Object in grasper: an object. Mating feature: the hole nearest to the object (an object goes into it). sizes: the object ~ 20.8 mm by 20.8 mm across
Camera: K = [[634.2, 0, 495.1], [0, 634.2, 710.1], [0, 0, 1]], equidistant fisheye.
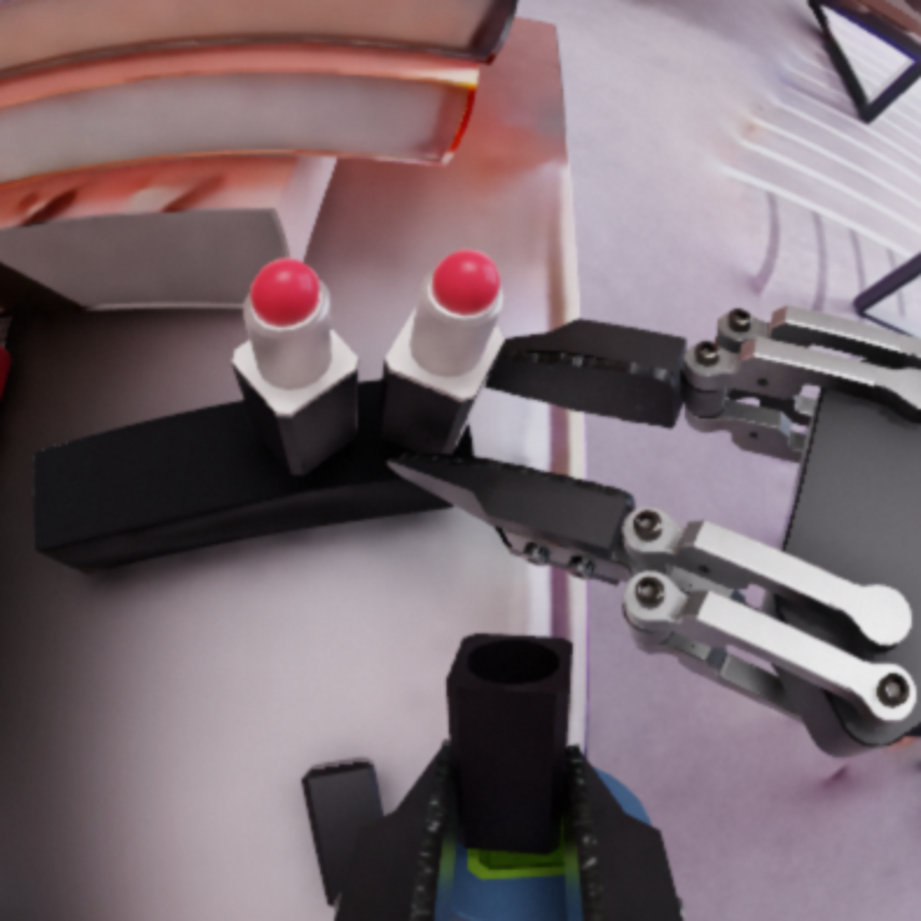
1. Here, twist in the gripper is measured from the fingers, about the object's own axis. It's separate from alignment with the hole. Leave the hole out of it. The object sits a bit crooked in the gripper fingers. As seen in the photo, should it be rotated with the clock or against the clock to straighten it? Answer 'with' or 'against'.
against
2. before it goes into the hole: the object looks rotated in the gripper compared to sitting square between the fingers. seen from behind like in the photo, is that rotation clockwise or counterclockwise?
clockwise
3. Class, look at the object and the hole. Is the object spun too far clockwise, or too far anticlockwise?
clockwise
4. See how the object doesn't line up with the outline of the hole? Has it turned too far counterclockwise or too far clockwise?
clockwise
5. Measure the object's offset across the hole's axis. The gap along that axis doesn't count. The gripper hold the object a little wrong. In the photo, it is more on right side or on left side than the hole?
Left side
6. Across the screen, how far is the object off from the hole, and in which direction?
4 mm to the left
